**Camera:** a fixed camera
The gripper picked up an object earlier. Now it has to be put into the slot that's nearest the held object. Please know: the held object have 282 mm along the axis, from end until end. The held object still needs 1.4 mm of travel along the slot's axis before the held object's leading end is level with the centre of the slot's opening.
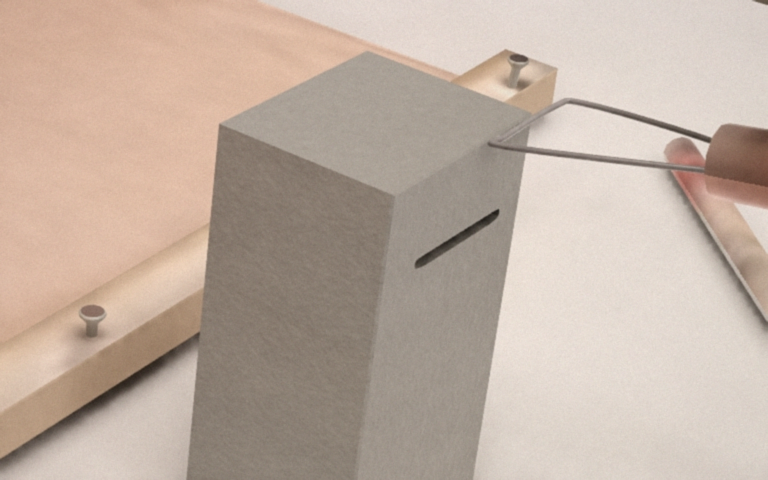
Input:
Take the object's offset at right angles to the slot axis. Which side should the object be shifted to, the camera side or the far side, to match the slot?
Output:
The camera side, 6.5 mm.

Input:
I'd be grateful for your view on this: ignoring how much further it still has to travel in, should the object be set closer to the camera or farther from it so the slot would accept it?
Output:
closer

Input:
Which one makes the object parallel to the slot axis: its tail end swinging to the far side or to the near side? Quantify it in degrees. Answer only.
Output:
6 degrees to the far side

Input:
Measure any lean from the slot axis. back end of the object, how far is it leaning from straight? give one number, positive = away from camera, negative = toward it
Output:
-6°

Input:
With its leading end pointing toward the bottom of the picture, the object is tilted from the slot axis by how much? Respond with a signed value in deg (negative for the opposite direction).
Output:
9

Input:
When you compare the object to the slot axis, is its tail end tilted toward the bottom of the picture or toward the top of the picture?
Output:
Up
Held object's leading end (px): [523, 121]
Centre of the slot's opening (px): [457, 239]
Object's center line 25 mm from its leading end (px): [617, 138]
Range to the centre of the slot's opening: 53.7 cm
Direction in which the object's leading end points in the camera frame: [-0.83, -0.18, 0.53]
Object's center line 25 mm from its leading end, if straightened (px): [616, 157]
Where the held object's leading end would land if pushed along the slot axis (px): [518, 119]
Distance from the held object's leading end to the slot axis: 31.6 mm
